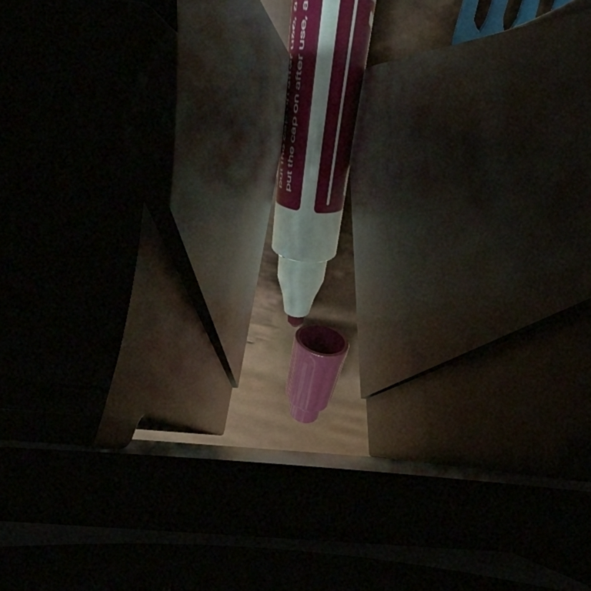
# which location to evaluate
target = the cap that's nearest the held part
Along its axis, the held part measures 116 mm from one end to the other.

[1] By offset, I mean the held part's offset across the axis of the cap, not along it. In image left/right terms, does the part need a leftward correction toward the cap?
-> No
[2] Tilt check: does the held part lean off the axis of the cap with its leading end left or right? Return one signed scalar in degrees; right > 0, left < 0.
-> 4
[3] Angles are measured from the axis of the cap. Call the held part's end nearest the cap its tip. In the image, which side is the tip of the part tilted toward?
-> Right
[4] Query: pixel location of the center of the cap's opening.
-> (322,339)
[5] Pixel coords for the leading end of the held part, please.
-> (294,325)
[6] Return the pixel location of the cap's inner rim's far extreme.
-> (324,326)
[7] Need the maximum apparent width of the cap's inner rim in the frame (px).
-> 47
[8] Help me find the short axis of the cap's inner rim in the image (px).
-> 26
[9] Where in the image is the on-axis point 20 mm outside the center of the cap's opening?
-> (336,281)
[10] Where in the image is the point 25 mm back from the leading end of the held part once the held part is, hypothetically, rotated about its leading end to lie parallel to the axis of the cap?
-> (310,247)
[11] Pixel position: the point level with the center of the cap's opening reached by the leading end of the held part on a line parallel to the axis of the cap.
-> (292,334)
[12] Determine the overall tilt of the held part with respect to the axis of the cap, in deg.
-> 4
